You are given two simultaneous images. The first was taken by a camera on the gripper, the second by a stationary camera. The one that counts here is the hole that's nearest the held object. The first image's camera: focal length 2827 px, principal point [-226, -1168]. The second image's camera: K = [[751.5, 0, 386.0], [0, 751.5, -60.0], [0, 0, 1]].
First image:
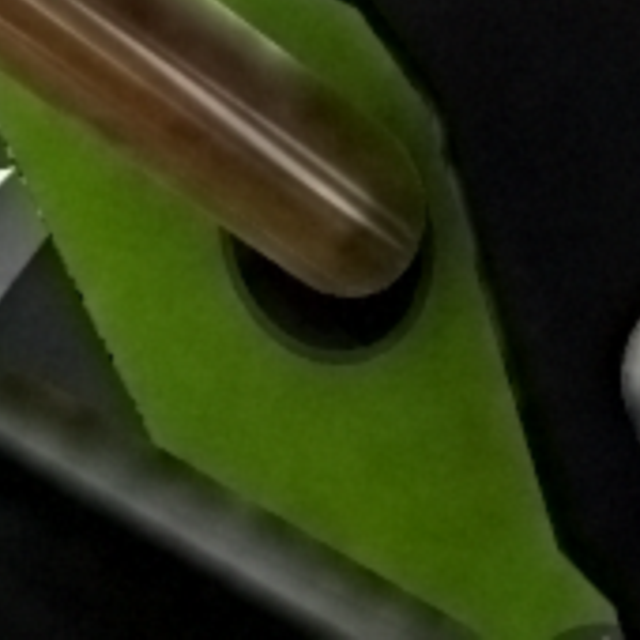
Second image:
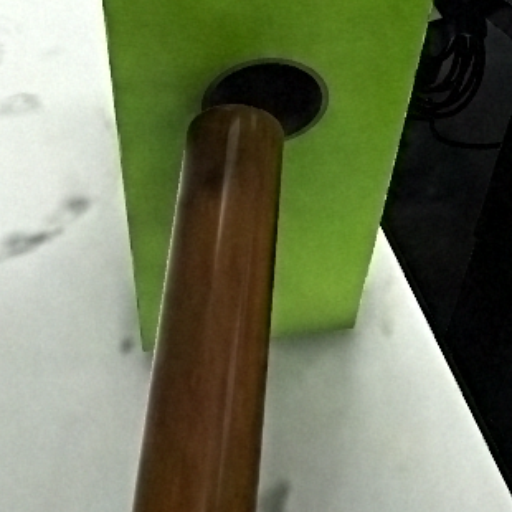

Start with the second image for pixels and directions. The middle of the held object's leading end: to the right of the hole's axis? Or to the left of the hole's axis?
left
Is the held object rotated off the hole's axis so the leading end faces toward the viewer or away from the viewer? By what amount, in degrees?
toward, 9 degrees
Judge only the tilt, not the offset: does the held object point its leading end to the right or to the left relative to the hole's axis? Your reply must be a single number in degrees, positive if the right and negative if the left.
+7
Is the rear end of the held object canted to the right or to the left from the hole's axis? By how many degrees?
left, 7 degrees
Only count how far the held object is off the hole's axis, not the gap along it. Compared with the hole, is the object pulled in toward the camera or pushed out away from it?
Pulled in
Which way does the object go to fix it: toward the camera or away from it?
Away from the camera, 1.1 mm.
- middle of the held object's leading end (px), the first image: [352, 209]
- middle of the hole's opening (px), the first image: [324, 233]
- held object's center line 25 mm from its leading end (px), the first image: [253, 136]
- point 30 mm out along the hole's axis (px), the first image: [200, 220]
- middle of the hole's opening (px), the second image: [266, 103]
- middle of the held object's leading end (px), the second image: [237, 122]
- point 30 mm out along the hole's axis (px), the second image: [276, 264]
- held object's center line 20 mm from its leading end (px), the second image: [224, 241]
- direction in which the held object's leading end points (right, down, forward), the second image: [-0.04, -0.73, 0.68]
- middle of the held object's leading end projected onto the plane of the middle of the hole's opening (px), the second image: [236, 102]
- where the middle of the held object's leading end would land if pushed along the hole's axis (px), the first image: [369, 211]
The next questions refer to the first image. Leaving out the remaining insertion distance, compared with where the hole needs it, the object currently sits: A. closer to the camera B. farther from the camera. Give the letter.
A
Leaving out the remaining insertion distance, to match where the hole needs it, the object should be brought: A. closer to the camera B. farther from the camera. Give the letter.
B
